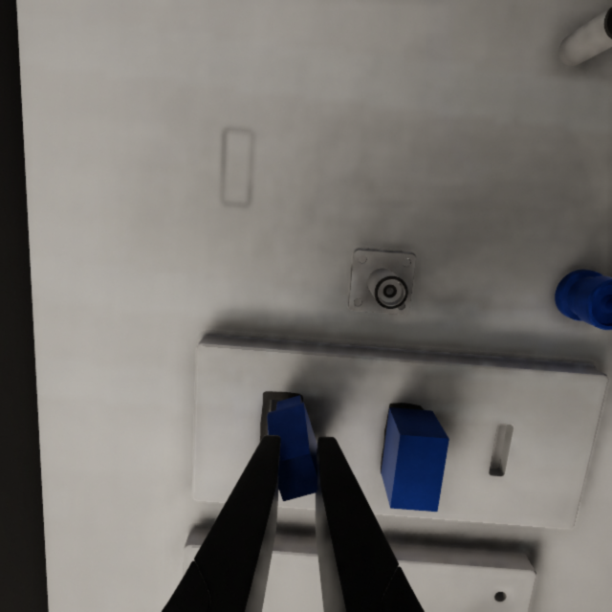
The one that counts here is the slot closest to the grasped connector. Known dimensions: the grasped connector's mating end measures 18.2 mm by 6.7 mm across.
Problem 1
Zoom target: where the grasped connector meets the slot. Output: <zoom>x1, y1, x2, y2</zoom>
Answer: <zoom>230, 340, 390, 500</zoom>
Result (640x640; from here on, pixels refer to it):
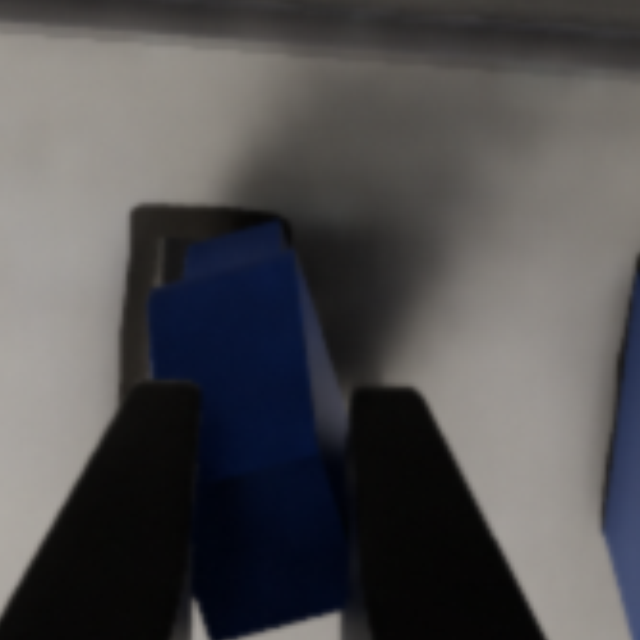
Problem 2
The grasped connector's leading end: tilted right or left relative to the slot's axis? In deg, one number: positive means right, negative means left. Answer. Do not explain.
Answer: 0
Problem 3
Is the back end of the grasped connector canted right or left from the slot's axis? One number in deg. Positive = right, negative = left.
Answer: 0
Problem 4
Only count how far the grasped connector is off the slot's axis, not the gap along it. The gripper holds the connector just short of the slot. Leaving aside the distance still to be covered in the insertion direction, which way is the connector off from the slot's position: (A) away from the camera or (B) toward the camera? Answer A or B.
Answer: B
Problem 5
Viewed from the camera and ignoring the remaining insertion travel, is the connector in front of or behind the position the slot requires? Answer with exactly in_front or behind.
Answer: in_front
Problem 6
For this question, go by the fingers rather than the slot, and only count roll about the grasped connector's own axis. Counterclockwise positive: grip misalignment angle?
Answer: +19°
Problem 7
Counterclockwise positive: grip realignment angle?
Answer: -19°
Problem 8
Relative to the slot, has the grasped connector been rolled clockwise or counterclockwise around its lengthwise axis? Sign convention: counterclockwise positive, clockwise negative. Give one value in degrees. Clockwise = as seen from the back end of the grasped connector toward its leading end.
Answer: +21
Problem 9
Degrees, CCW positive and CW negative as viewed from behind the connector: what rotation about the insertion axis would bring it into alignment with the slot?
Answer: -21°
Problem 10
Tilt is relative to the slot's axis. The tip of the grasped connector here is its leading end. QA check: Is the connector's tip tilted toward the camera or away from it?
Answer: The tip is tilted 3° away from the camera.
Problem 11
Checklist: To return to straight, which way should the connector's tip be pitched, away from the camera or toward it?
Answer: The tip should be pitched 3° toward the camera.
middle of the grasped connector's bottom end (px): (271,350)
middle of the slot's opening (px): (199,364)
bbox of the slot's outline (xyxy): [139, 235, 261, 489]
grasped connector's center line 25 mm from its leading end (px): (264,543)
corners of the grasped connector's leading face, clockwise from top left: (187,245), (279,219), (353,453), (262,478)
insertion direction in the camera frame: [0.01, -0.22, 0.98]
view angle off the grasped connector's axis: 25 degrees
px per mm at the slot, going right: 13.8
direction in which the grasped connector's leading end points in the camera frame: [0.00, -0.17, 0.99]
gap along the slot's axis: 3 mm
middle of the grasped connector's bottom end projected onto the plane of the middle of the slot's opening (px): (272,329)
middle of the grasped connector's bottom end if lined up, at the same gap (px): (196,386)
